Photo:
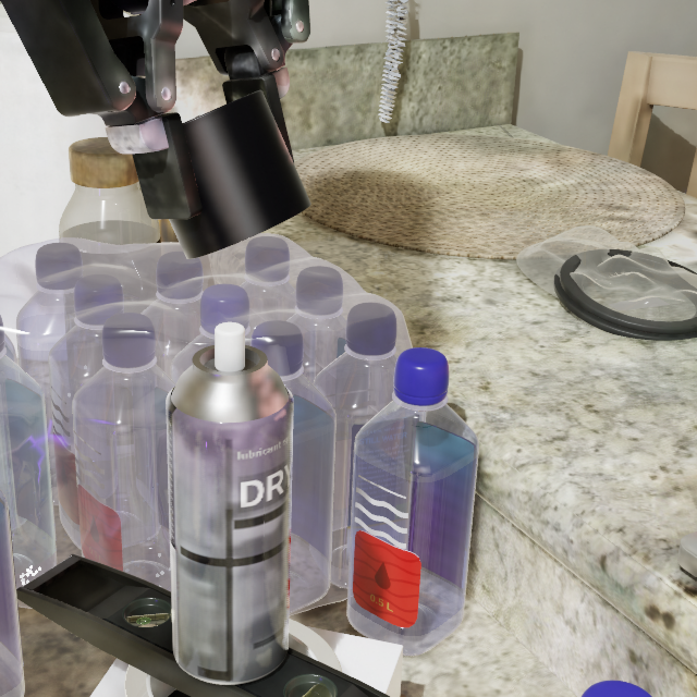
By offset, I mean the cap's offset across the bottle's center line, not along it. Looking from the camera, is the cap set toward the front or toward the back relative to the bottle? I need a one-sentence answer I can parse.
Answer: It is set toward the front.

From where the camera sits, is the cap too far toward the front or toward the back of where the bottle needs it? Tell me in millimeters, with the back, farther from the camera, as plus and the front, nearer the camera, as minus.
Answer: -2 mm

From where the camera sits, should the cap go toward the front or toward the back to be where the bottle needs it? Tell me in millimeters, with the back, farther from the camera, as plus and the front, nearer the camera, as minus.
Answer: +2 mm

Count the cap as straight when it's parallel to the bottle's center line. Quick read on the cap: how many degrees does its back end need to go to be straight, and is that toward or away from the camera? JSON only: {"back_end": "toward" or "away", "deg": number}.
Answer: {"back_end": "toward", "deg": 14.0}

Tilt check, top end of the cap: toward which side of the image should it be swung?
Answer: Right

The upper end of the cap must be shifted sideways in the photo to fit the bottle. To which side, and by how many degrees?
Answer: Right, 24.1°

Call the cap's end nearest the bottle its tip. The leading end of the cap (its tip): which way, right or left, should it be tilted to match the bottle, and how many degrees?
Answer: Left, 24.1°

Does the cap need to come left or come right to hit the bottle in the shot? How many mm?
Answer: Left, 8 mm
